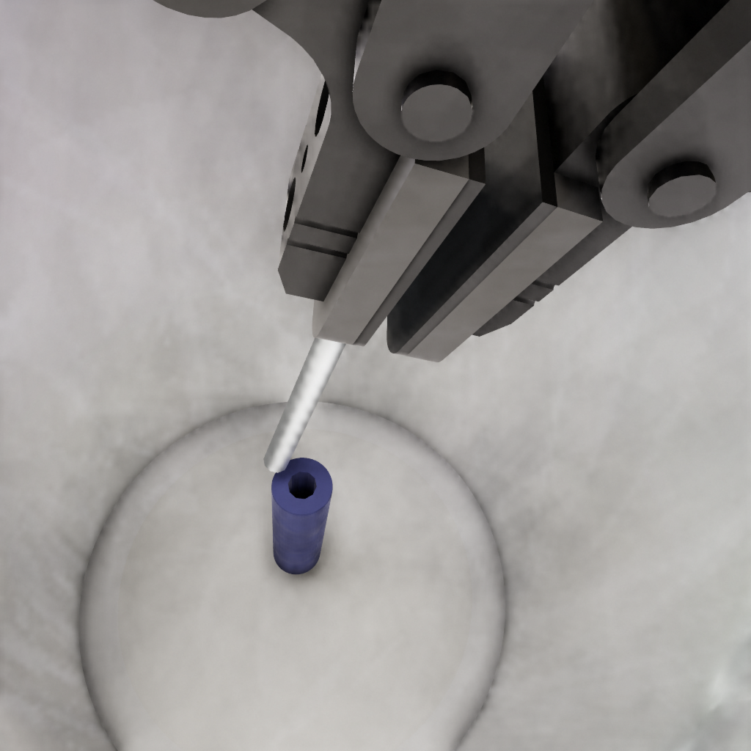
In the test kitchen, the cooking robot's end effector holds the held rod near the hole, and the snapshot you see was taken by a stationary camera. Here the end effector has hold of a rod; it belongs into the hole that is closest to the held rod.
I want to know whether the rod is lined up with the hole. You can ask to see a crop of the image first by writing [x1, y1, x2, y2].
[180, 390, 340, 550]
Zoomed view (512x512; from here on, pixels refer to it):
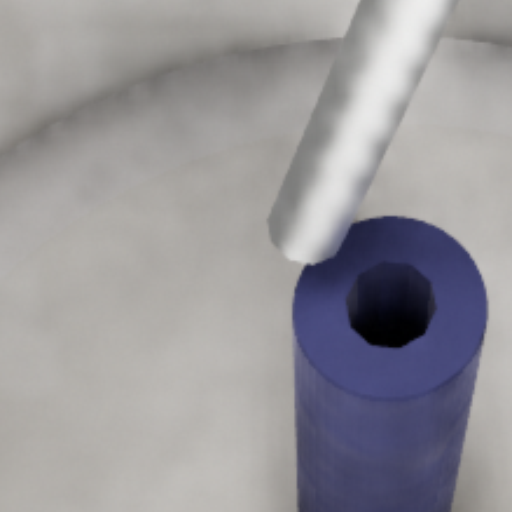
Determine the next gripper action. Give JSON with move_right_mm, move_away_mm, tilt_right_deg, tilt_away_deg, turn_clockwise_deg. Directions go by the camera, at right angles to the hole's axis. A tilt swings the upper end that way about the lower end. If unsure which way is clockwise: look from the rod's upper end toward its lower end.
{"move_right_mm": 6.3, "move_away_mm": -4.5, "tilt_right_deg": -14, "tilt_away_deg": -9, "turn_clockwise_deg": 0}
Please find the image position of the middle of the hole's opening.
[391, 304]
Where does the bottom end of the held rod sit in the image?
[306, 228]
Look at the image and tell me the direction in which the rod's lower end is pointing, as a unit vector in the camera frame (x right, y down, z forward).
[-0.35, 0.63, 0.69]
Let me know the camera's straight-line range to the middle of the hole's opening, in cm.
14.4 cm
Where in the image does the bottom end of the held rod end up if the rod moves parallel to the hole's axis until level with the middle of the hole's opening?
[306, 245]
